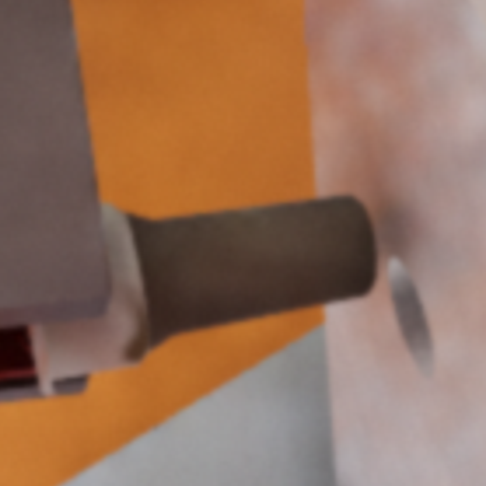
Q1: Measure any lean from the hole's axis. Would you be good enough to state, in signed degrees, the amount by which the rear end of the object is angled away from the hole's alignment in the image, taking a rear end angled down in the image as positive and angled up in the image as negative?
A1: -8°

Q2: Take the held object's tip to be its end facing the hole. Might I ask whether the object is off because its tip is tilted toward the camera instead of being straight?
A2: No

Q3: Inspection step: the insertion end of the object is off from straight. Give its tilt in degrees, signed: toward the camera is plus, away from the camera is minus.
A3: -3°

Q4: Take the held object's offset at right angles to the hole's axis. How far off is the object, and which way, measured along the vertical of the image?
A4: 7 mm toward the top
